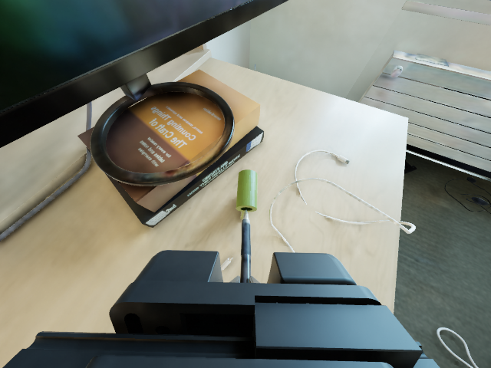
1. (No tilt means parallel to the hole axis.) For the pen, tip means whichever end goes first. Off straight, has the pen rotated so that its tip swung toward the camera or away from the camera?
Away from the camera
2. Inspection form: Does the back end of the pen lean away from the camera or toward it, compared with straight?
The back end leans 21° toward the camera.
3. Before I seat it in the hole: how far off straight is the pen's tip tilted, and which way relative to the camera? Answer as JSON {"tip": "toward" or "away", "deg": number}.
{"tip": "away", "deg": 21}
